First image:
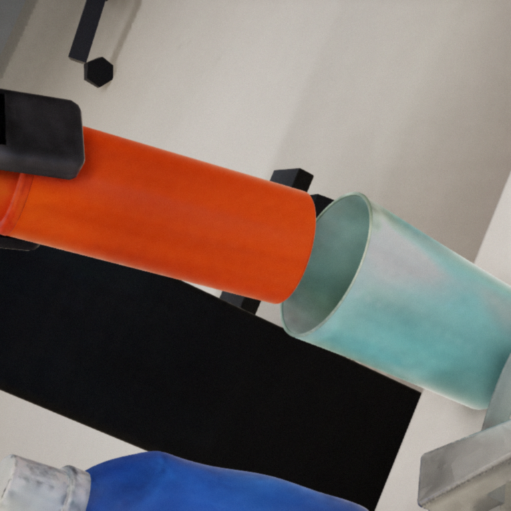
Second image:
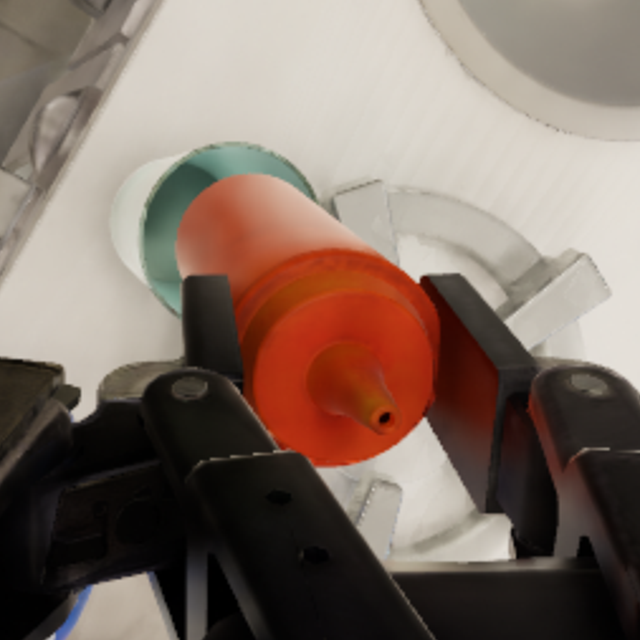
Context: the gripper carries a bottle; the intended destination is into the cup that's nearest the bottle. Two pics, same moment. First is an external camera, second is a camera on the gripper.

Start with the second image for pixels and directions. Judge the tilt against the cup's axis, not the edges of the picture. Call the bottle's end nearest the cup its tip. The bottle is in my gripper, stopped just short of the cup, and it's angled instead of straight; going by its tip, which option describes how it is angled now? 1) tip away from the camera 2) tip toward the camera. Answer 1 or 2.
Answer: 1
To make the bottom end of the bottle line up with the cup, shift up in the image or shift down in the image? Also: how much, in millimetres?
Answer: 0.5 mm up
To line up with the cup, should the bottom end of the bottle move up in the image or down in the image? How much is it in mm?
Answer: 0.5 mm up
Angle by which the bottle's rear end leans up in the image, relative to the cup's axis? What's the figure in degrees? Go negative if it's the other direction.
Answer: -9.1
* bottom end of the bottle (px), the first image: [291, 248]
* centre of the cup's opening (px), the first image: [324, 263]
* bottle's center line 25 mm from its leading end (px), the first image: [212, 226]
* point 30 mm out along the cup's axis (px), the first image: [238, 220]
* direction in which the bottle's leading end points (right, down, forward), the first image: [0.91, 0.25, 0.34]
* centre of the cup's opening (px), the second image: [233, 239]
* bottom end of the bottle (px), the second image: [248, 245]
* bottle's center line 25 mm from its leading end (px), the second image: [266, 271]
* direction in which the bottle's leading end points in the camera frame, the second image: [-0.03, -0.23, 0.97]
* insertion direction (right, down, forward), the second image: [-0.17, -0.11, 0.98]
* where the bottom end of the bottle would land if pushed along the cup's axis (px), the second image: [234, 241]
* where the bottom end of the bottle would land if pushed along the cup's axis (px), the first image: [324, 264]
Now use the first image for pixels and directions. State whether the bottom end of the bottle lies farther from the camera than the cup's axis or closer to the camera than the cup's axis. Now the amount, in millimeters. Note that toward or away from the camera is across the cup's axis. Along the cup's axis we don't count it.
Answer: 0.5 mm closer
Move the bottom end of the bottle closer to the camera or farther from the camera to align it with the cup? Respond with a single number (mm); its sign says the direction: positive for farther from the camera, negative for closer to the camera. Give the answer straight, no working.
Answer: 0.5
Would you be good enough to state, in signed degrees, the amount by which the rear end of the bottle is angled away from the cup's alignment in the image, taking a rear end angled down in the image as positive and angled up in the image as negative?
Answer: +10.5°
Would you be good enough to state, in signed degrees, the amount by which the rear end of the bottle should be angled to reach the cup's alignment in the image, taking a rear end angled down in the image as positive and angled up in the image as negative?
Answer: -10.5°
